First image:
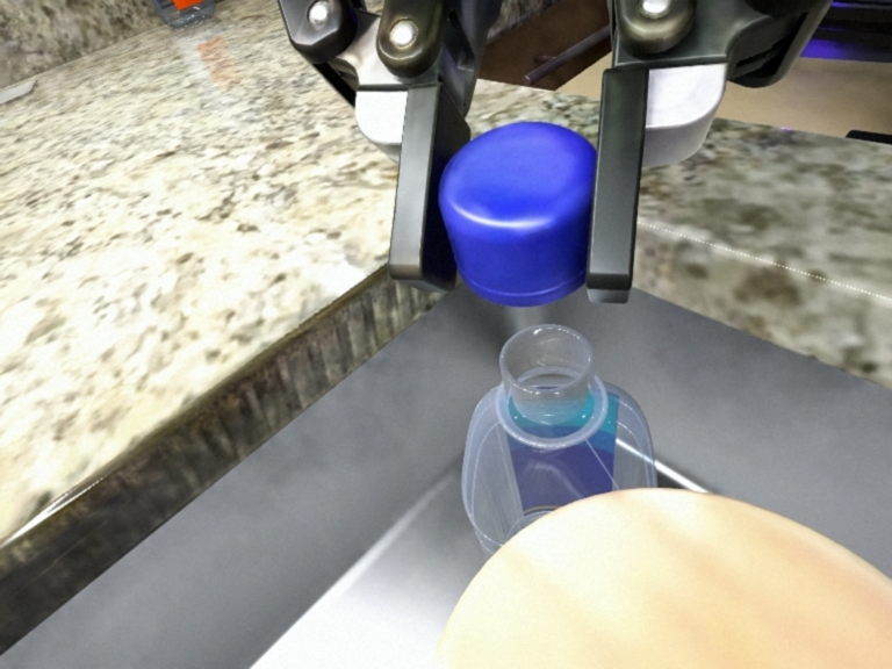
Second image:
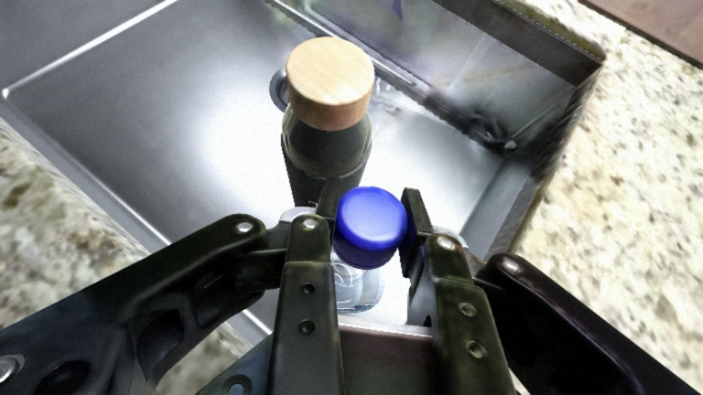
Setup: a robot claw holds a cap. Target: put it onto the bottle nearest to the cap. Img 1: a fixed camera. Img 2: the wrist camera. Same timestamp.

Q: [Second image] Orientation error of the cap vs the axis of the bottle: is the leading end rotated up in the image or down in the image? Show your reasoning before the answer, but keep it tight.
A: Leading end at (364, 237)
20 mm back along its center line: (371, 215)
If it were straight, that would be at (372, 225)
The difference has a component of 10.1 px up in the image
At about 2.4 px/mm, that's 10.1 / 2.4 = 4.2 mm
Its rear end leans asin(4.2 / 20) = 12° that way, so its leading end points down in the image
Answer: down

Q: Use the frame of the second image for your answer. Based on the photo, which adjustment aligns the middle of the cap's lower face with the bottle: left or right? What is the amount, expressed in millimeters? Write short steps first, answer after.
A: Leading end at (364, 237), bottle at (351, 256)
Gap along the axis ≈ 38.4 mm
Pushed straight on, it lands at (354, 252)
Its miss has a component of 2.4 px right
Scale that way ≈ 1.68 px/mm
Offset = 2.4 / 1.68 = 1.4 mm
Answer: left, 1.4 mm

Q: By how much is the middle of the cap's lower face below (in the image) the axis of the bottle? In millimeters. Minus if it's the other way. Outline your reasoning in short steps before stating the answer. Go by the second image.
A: Leading end at (364, 237), bottle at (351, 256)
Gap along the axis ≈ 38.4 mm
Pushed straight on, it lands at (354, 252)
Its miss has a component of 4.1 px up in the image
Scale that way ≈ 1.7 px/mm
Offset = 4.1 / 1.7 = 2.4 mm
Answer: -2.4
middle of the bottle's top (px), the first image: (545, 357)
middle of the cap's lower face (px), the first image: (527, 248)
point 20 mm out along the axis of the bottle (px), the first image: (540, 303)
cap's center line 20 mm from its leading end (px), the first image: (517, 176)
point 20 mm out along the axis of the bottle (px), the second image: (356, 249)
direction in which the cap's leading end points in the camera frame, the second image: [-0.11, 0.55, 0.83]
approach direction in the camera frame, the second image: [-0.11, 0.36, 0.92]
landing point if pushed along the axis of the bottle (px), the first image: (540, 364)

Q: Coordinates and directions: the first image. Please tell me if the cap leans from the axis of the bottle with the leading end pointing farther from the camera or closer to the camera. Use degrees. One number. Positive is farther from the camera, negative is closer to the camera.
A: +12

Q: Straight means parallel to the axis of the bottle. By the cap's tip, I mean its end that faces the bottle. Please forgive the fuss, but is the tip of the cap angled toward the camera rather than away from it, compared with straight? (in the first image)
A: No

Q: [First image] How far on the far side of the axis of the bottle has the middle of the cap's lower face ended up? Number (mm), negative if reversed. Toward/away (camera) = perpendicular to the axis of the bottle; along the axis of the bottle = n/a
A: -2.2
